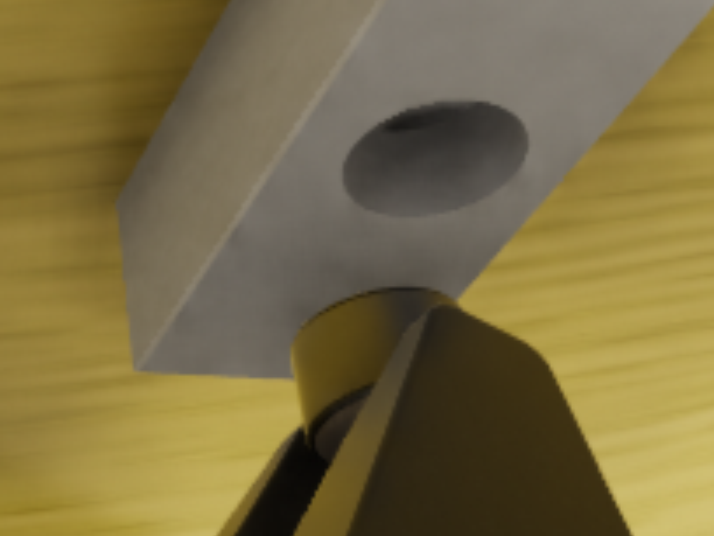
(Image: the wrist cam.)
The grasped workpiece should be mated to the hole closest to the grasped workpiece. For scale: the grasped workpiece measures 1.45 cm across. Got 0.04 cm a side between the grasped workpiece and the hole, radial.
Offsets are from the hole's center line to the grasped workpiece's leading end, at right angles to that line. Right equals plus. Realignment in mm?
7.8 mm

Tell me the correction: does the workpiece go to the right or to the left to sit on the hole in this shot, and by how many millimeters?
To the right, 7.8 millimeters

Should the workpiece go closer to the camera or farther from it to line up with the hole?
Closer

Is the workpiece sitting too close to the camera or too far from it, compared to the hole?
Too far

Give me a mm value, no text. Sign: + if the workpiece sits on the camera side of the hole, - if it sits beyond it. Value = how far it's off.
-10.2
